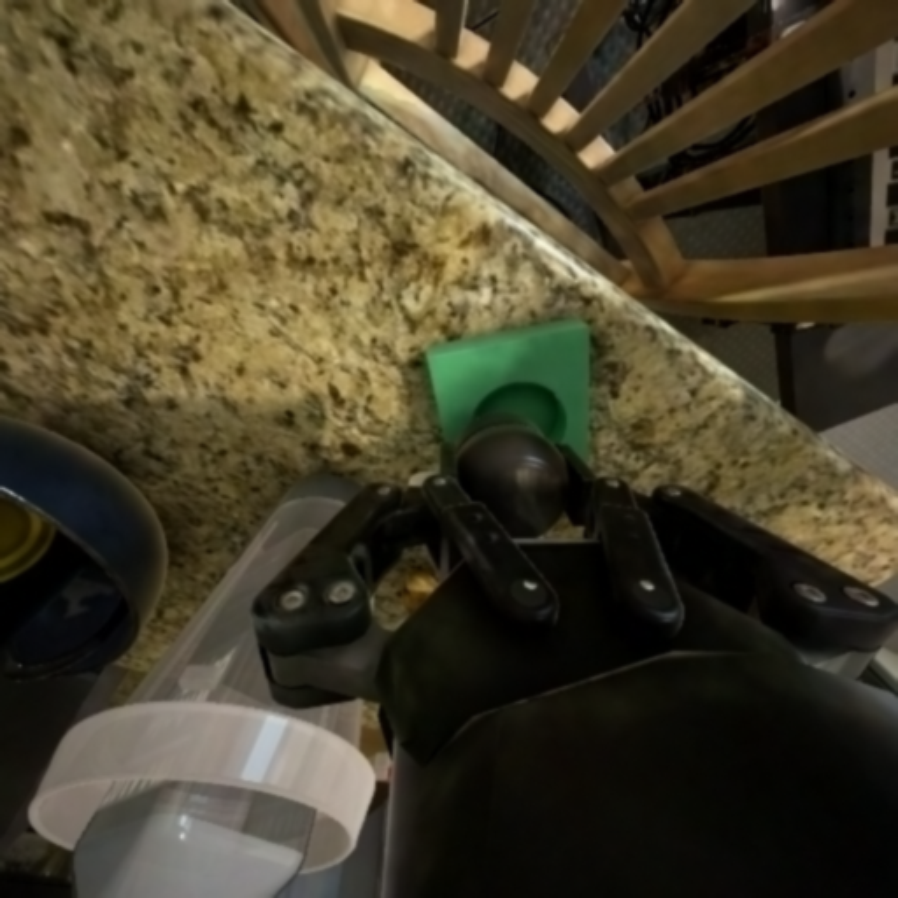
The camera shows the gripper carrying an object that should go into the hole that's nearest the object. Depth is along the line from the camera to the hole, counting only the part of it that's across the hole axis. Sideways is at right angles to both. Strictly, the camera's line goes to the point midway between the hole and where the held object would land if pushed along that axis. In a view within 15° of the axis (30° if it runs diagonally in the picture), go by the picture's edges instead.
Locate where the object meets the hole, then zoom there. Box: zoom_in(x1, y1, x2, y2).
zoom_in(340, 300, 600, 560)
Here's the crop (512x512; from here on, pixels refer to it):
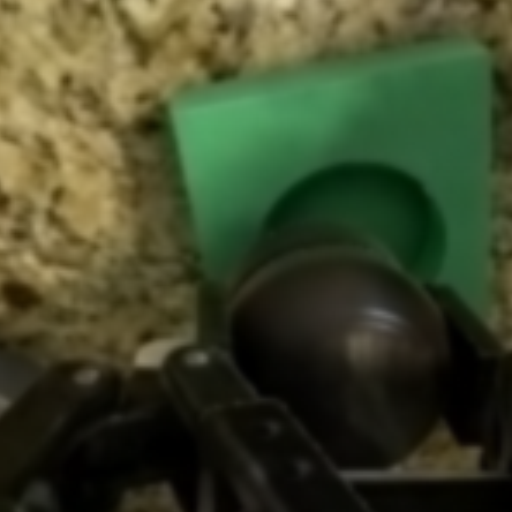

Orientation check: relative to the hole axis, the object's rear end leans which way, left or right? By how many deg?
1.0 deg right
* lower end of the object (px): [312, 305]
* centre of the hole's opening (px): [350, 254]
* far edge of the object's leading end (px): [338, 375]
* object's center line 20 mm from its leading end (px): [326, 347]
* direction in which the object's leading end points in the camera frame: [-0.03, -0.48, 0.88]
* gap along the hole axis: 20.7 mm
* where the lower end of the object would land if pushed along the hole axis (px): [302, 267]
